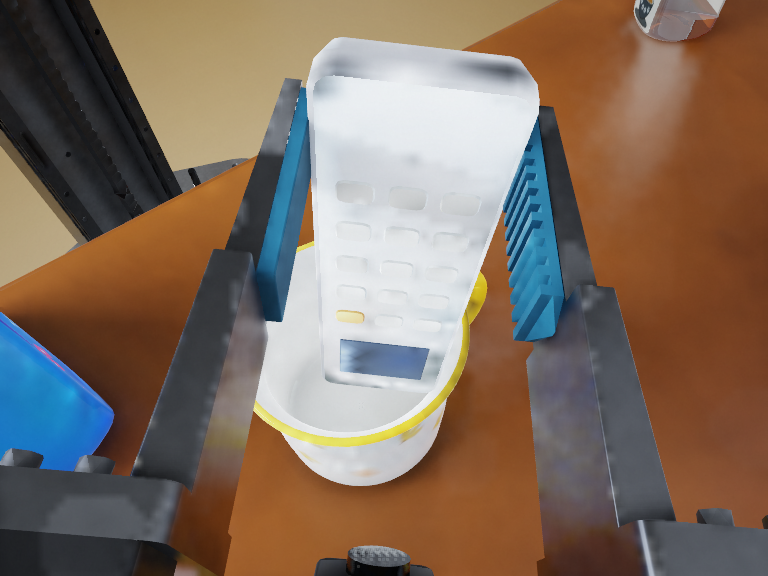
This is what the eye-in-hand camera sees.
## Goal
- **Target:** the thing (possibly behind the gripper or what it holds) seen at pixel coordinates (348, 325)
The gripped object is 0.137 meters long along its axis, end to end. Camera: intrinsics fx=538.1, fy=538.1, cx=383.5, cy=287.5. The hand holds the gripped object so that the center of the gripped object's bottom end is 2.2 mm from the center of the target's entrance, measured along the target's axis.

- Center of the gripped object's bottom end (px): x=379, y=376
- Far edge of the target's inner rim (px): x=336, y=239
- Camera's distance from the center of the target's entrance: 23.0 cm
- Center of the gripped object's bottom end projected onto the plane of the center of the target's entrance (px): x=379, y=378
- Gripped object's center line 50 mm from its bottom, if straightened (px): x=371, y=308
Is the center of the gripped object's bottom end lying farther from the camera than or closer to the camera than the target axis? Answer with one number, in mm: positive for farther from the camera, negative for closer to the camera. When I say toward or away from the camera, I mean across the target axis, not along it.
-26.6
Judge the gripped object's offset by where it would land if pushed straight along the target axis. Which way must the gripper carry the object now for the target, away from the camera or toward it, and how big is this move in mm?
Away from the camera, 26.6 mm.
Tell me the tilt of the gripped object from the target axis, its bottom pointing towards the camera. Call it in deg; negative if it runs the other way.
-1
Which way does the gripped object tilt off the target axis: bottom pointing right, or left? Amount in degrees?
Left, 6°
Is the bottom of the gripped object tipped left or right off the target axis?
Left
